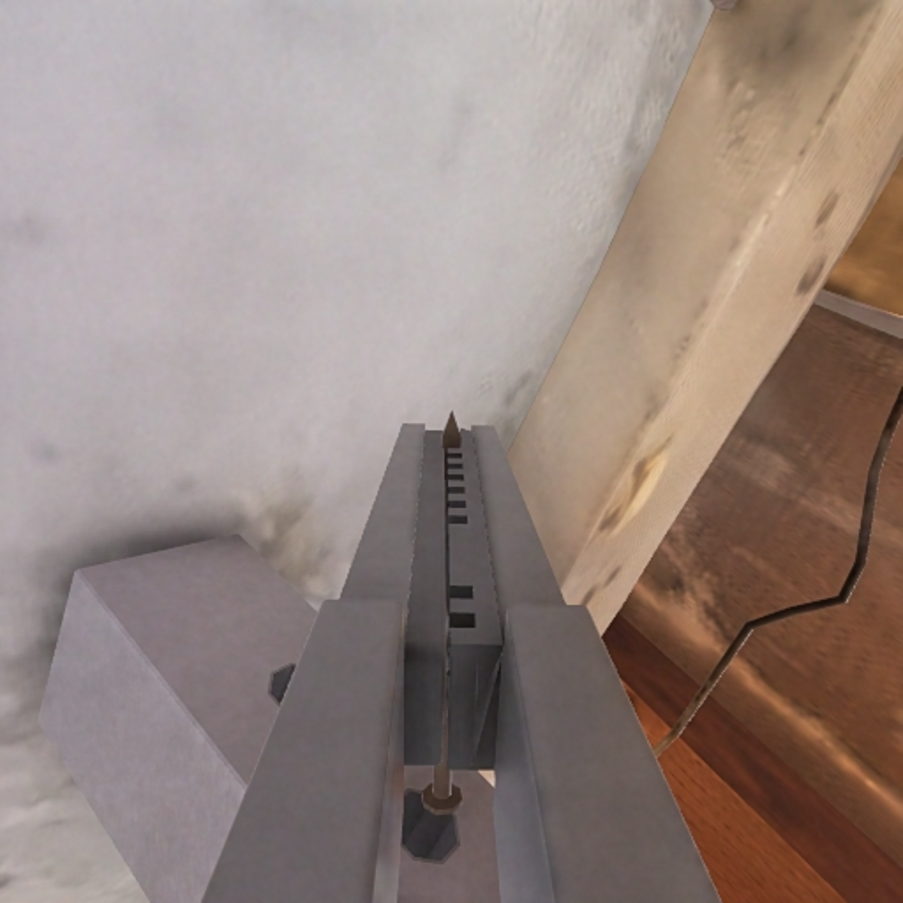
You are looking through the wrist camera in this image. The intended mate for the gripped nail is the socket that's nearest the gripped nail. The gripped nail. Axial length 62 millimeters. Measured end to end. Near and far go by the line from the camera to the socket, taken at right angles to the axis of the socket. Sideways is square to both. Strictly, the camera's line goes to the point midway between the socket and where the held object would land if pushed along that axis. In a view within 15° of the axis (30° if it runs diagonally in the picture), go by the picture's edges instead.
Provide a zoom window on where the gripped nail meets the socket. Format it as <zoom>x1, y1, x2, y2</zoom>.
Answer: <zoom>310, 600, 600, 890</zoom>
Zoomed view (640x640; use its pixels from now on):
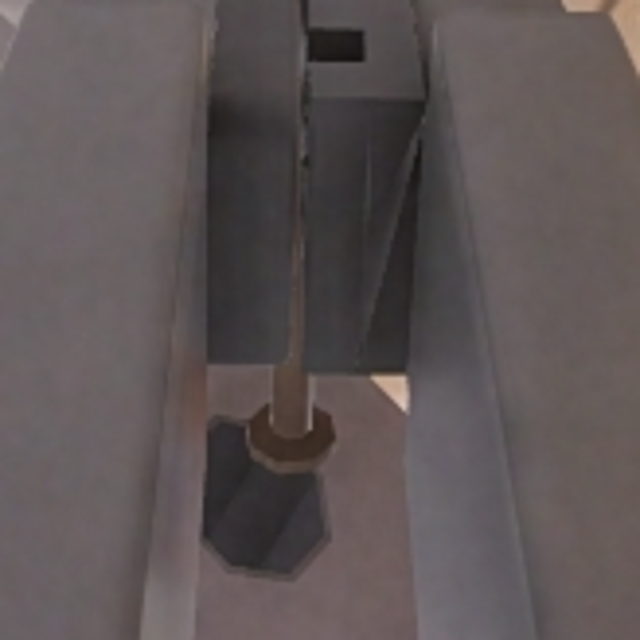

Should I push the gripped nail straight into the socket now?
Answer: No. Tilt the gripped nail's tail end 25 degrees to the right and 2 degrees toward the viewer, pivoting on its leading end. Then slide it straight in.

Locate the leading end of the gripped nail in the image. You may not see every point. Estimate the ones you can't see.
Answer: (290, 441)

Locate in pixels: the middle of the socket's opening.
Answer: (252, 494)

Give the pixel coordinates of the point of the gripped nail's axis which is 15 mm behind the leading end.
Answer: (295, 250)

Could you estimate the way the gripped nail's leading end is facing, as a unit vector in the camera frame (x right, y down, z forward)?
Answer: [-0.03, 0.99, 0.17]

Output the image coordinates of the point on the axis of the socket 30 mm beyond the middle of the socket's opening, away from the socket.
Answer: (430, 201)

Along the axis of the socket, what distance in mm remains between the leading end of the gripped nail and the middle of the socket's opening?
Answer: 6.1 mm

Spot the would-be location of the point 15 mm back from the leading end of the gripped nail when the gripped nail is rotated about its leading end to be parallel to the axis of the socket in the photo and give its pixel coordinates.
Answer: (378, 296)

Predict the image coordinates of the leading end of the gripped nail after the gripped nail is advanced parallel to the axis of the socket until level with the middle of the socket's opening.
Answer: (257, 495)
